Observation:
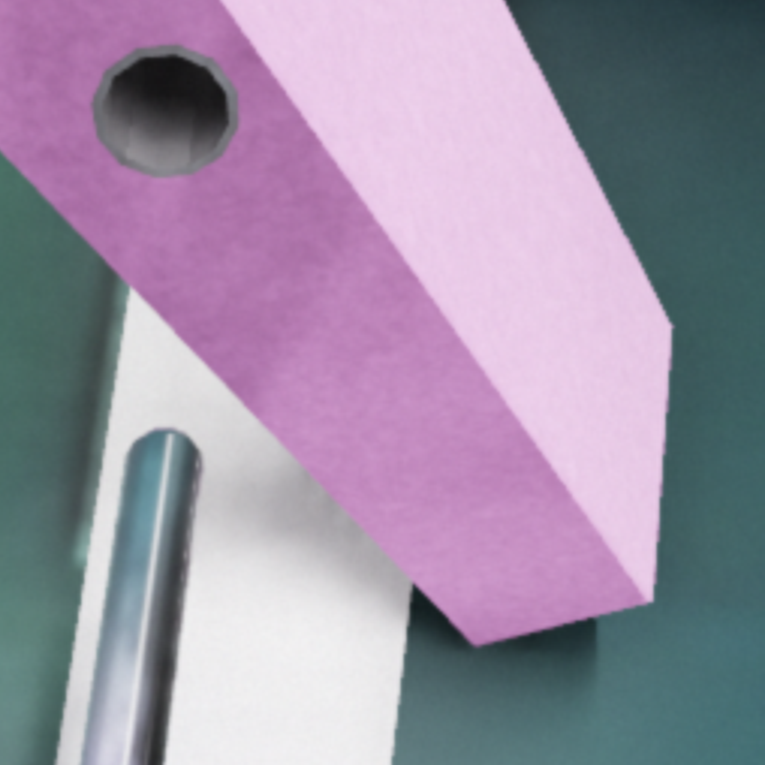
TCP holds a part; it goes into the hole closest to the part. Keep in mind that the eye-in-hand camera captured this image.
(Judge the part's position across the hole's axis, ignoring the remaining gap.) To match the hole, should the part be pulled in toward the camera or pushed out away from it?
Pulled in
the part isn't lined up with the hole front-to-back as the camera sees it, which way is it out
back, away from the camera
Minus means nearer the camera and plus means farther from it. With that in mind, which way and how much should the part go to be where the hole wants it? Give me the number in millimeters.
-3.6 mm
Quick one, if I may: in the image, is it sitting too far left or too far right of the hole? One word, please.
right
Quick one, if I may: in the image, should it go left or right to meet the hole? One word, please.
left
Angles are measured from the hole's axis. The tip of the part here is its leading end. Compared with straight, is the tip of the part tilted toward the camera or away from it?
The tip is tilted 4° away from the camera.
